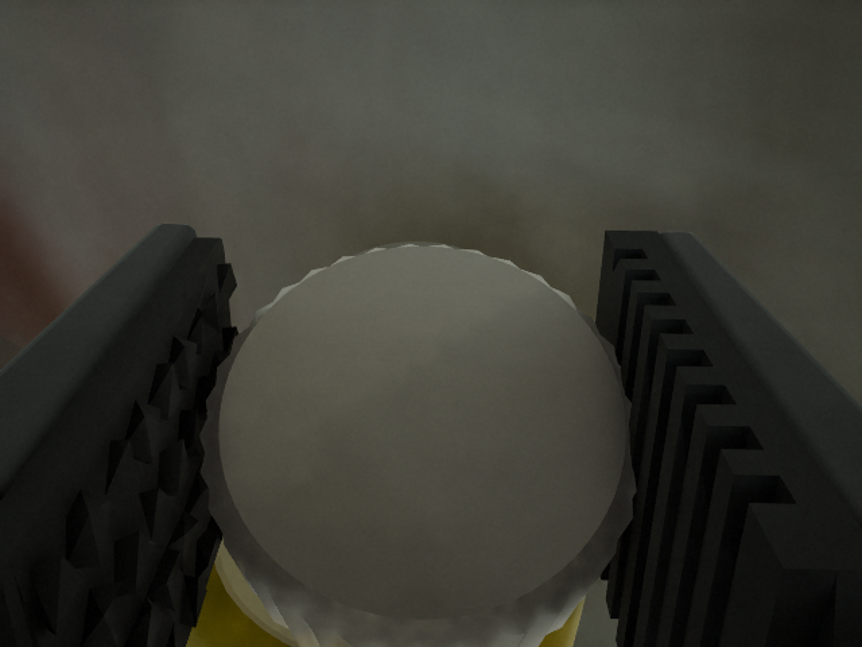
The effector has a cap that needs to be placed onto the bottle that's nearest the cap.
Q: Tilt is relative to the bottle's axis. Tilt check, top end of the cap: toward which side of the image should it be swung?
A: Right

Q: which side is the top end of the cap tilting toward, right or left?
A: left

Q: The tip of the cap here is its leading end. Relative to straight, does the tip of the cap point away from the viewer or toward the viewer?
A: away

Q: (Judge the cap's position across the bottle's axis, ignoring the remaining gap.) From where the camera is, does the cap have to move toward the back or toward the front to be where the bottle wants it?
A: back

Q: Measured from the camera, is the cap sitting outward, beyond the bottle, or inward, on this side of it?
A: Inward

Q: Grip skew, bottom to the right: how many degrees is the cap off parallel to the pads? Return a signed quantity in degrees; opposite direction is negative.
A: -1
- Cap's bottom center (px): [420, 490]
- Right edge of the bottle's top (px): [556, 366]
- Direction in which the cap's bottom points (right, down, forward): [-0.02, 0.51, 0.86]
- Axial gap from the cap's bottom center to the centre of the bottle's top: 2.4 mm
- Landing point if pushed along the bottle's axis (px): [418, 501]
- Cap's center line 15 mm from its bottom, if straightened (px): [437, 402]
